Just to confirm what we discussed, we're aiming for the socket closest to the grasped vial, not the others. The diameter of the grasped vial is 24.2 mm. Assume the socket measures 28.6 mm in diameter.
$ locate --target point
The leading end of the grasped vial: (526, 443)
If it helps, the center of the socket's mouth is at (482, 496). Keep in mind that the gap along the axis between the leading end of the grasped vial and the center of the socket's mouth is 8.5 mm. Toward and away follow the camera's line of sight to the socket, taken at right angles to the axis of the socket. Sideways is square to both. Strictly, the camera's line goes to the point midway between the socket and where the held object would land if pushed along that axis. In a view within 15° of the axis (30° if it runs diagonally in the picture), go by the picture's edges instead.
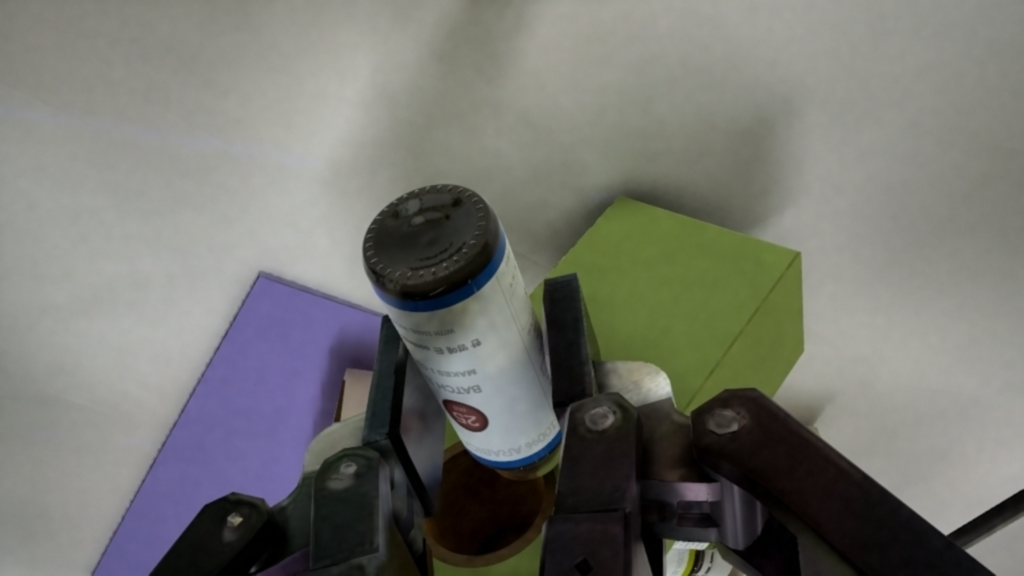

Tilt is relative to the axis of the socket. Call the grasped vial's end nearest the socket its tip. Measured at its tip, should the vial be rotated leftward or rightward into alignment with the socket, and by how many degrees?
Leftward, 2°
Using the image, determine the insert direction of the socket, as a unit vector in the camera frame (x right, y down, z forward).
[0.24, 0.68, 0.69]
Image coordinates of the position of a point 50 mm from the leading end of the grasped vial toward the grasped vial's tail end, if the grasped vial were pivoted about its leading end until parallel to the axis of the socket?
(463, 289)
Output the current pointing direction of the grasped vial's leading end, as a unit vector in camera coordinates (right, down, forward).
[0.25, 0.63, 0.74]
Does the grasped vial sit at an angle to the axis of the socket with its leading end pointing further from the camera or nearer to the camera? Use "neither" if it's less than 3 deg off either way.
further
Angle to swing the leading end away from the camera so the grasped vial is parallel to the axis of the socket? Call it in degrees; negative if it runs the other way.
-4
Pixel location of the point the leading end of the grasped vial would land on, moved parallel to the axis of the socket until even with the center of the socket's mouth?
(535, 464)
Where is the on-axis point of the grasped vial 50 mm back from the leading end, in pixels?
(460, 305)
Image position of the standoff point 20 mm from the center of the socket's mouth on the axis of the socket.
(457, 446)
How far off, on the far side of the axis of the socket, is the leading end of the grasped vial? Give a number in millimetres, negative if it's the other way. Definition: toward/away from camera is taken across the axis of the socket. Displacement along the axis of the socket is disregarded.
2
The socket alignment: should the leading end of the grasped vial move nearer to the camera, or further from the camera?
nearer
